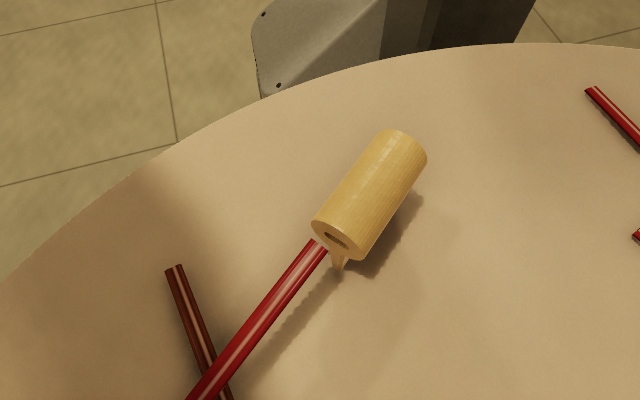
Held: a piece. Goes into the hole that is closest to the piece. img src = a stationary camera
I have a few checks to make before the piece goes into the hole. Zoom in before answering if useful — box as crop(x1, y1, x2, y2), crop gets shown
crop(260, 180, 400, 320)
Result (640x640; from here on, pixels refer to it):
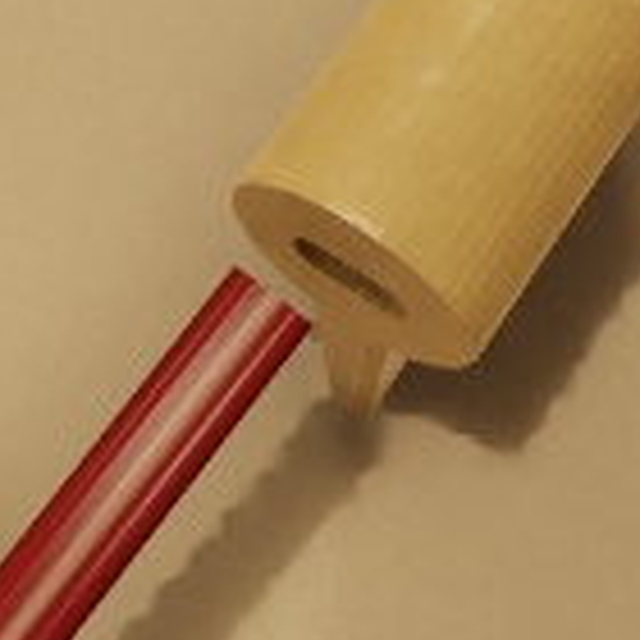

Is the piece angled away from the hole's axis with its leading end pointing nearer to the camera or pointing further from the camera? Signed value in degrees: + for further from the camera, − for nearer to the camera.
-10

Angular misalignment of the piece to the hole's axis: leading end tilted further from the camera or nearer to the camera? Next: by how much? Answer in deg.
nearer, 10 degrees

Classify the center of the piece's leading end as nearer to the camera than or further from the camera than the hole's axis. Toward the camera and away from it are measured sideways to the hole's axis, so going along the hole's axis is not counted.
nearer

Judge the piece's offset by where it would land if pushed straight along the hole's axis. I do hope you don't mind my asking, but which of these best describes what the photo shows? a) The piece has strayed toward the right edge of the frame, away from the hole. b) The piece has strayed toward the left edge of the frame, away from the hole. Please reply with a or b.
b

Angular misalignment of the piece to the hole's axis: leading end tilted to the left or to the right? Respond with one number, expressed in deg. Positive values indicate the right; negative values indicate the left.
2

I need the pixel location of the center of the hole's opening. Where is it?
[350, 278]

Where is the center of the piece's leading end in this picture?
[273, 295]

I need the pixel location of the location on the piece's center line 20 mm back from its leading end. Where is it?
[62, 567]

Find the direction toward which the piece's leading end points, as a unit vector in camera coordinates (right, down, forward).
[0.61, -0.77, 0.18]

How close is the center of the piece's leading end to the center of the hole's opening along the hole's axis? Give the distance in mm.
4 mm

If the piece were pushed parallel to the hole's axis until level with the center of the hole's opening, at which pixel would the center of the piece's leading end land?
[314, 239]

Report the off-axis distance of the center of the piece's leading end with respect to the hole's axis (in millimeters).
4 mm
